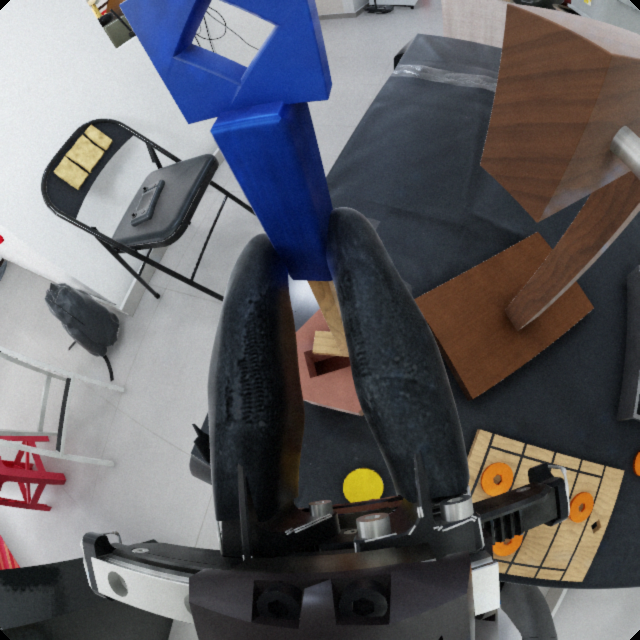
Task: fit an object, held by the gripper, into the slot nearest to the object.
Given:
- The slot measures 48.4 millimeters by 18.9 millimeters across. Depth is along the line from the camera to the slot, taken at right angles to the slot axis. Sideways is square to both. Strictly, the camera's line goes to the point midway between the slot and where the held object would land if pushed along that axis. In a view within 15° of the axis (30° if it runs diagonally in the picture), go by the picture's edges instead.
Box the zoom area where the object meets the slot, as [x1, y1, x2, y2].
[200, 170, 430, 400]
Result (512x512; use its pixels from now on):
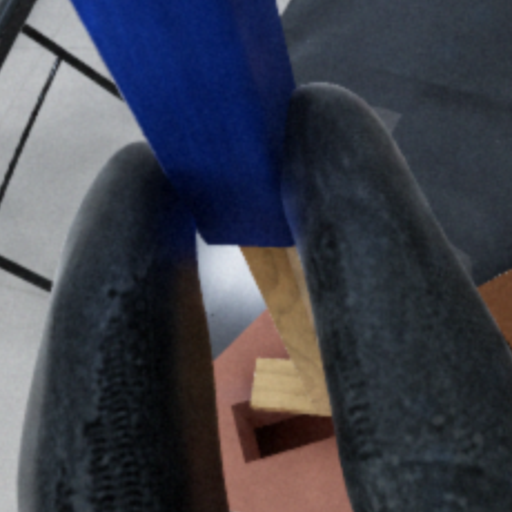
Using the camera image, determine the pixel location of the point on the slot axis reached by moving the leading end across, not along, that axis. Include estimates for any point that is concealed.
(310, 404)
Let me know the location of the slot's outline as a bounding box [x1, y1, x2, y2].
[230, 358, 400, 463]
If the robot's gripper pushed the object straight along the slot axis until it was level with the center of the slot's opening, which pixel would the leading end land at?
(333, 398)
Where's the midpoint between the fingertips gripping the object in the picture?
(225, 126)
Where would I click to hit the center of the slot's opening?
(314, 410)
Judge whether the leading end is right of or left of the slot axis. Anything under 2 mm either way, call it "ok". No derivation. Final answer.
Right
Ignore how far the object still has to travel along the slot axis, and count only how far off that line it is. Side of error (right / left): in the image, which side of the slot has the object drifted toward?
Right
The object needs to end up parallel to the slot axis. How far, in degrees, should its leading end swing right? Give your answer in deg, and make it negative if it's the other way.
0.8
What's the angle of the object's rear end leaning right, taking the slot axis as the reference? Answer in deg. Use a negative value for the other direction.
0.8
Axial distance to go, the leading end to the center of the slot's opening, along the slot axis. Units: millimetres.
7.3 mm
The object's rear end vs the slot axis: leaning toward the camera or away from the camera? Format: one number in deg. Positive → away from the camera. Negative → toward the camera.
-1.4
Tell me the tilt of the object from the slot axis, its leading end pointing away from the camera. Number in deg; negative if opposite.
1.4
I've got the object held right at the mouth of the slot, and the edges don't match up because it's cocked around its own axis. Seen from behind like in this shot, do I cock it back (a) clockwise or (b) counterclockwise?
b
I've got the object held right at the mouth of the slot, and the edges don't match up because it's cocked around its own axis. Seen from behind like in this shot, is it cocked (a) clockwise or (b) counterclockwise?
a
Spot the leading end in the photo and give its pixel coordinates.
(330, 391)
